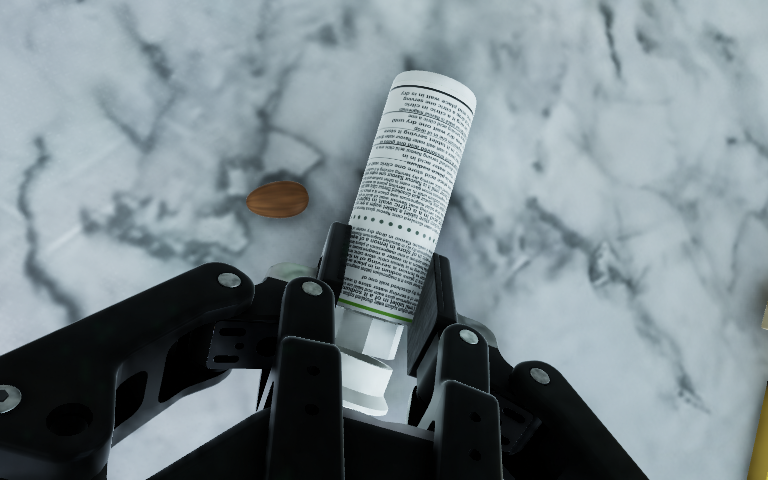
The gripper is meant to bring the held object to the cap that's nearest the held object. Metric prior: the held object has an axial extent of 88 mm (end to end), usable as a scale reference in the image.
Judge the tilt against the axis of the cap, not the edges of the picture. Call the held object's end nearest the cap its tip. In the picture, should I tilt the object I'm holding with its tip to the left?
Yes

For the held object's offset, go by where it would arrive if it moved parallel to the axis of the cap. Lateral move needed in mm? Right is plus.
-1.8 mm
